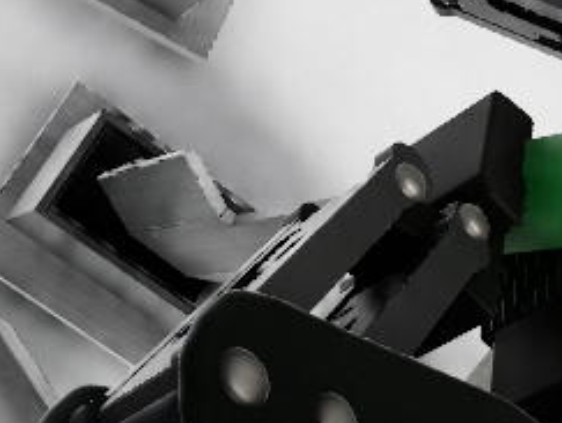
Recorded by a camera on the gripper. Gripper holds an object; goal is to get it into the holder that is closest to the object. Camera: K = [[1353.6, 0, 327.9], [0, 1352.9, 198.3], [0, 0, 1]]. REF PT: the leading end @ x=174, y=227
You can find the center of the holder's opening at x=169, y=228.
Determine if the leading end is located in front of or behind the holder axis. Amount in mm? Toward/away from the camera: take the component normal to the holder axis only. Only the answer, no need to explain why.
0.3 mm behind
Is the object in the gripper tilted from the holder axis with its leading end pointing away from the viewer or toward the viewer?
Toward
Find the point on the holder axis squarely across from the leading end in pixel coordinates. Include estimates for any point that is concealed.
x=173, y=227
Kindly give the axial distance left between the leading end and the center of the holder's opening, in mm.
2.8
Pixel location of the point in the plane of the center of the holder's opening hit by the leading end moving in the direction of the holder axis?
x=171, y=228
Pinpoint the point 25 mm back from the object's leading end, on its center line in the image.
x=234, y=216
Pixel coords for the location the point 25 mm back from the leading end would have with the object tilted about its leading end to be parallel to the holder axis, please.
x=212, y=219
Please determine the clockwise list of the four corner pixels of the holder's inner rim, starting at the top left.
x=107, y=122, x=282, y=249, x=230, y=332, x=49, y=207
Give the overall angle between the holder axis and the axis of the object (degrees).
10
